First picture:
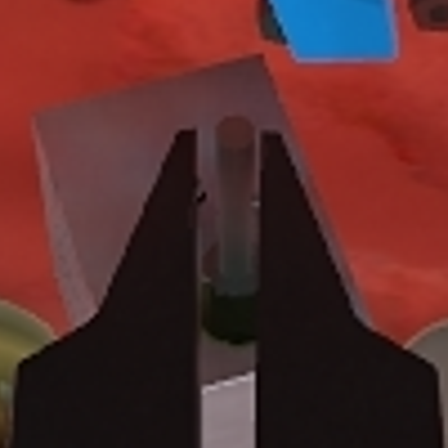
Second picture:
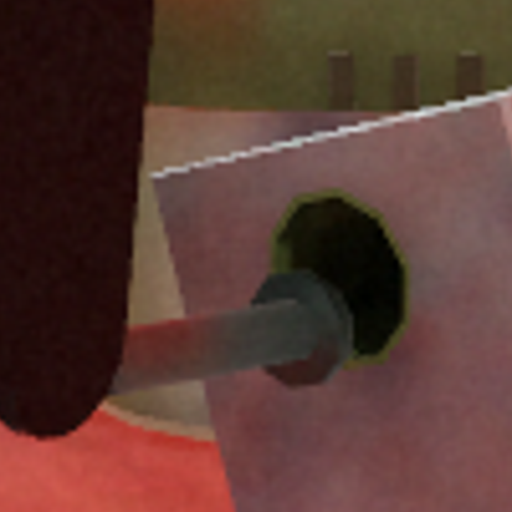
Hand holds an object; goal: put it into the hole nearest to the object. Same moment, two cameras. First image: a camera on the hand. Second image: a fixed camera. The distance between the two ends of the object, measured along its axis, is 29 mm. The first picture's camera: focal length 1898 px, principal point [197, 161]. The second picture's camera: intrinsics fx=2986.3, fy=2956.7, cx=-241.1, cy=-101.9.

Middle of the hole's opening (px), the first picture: [237, 303]
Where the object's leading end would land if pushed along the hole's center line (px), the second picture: [342, 318]
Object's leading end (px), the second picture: [322, 324]
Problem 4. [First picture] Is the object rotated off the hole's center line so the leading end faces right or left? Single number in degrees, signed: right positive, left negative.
0
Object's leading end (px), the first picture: [235, 275]
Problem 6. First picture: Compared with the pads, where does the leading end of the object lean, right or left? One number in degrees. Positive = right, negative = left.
-1
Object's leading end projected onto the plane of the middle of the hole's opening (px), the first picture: [235, 284]
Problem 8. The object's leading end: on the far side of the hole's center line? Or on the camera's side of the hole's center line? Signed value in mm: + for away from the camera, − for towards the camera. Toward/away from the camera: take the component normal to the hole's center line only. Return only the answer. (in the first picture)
2.2
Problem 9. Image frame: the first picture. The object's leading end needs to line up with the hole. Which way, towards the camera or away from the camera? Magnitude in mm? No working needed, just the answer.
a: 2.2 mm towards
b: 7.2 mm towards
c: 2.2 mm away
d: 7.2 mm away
a
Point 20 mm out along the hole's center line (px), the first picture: [239, 195]
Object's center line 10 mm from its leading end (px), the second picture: [199, 347]
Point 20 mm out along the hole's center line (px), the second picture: [82, 352]
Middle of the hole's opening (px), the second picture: [338, 279]
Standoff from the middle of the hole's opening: 1.7 mm
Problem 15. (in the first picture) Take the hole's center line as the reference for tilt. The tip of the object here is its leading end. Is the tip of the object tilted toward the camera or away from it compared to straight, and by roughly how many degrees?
Away from the camera, 5°
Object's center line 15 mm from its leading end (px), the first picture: [235, 206]
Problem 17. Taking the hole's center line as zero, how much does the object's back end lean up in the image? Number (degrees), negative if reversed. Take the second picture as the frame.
4
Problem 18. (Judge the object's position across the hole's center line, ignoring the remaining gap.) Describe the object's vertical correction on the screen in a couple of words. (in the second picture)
Move it up
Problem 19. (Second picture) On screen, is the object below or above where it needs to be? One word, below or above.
below
